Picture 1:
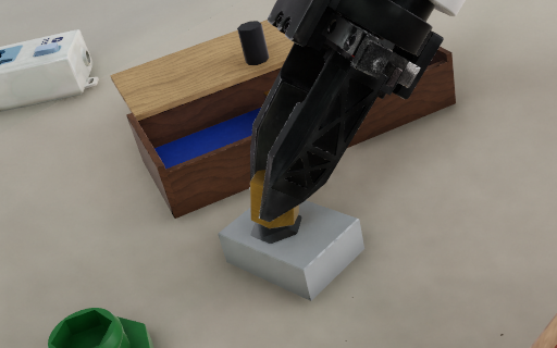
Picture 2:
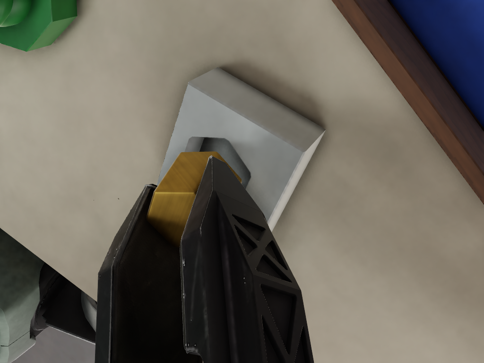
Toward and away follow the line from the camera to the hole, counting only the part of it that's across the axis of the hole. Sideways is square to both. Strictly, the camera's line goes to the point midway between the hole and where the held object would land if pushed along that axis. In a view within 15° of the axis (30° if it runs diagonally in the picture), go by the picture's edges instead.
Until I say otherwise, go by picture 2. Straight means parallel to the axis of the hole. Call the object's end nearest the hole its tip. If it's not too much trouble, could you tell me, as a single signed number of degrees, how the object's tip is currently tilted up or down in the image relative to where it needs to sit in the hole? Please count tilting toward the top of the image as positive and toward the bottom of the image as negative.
+14°

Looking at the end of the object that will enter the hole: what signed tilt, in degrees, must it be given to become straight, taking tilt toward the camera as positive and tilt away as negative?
2°

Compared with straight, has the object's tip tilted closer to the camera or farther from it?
Farther from the camera.

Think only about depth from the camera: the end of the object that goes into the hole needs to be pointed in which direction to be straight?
Toward the camera
